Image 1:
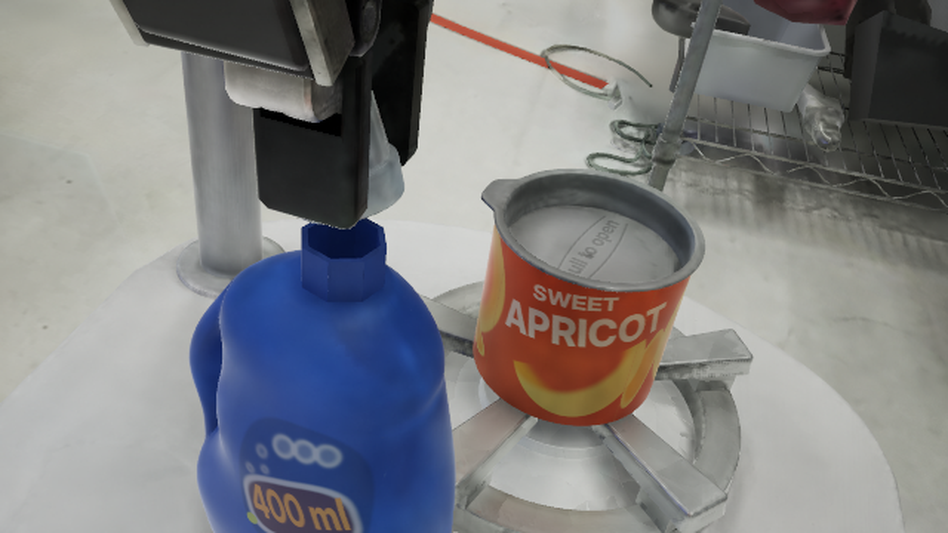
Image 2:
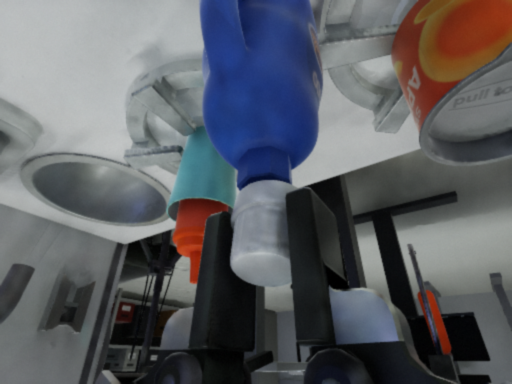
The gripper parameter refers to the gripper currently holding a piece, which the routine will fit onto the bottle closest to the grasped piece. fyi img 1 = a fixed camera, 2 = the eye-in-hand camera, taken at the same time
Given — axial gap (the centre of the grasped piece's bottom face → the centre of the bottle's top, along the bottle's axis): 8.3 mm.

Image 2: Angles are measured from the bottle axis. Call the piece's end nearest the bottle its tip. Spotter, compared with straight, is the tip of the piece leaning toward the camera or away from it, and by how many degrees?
Away from the camera, 16°
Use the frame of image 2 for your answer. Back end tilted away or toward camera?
toward
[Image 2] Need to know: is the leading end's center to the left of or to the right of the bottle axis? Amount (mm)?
Right, 2.3 mm
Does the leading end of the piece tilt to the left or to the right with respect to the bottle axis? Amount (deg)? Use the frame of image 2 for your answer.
Right, 7°
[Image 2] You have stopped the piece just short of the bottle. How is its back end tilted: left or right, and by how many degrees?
Left, 7°
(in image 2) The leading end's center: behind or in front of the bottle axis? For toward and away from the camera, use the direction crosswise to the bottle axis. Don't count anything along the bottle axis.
In front
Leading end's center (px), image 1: [349, 198]
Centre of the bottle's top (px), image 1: [344, 236]
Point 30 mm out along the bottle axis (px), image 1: [350, 114]
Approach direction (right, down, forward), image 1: [-0.13, 0.79, 0.60]
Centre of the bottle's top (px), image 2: [265, 188]
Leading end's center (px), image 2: [272, 207]
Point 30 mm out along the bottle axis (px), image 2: [266, 275]
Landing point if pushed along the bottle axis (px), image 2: [271, 186]
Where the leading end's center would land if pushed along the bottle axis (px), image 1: [348, 229]
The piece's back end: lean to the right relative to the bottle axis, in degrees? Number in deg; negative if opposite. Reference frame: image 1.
-15
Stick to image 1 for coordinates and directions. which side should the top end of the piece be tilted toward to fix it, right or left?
right
